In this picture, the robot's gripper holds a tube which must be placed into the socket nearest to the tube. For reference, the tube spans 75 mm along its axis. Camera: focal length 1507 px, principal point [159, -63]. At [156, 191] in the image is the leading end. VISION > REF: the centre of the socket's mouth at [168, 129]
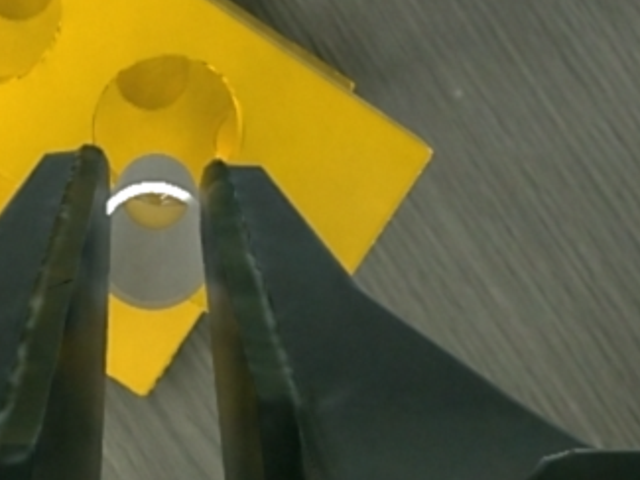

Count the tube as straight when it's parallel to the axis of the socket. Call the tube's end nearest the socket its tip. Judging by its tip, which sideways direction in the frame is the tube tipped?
Right
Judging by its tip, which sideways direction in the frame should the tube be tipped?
Left
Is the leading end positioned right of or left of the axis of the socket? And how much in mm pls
left, 1.9 mm
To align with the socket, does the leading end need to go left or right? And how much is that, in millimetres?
right, 1.9 mm
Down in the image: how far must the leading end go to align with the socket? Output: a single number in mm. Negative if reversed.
-8.6
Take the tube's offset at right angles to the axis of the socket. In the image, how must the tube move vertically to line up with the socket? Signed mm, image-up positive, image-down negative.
+8.6 mm
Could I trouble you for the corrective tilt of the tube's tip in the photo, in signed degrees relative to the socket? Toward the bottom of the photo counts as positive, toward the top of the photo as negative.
-7°
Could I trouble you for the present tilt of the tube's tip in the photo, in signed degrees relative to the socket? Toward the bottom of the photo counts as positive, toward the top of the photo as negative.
+7°
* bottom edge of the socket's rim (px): [168, 204]
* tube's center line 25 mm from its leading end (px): [155, 205]
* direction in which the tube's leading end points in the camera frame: [0.00, 0.10, 1.00]
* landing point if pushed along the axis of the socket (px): [155, 188]
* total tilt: 7°
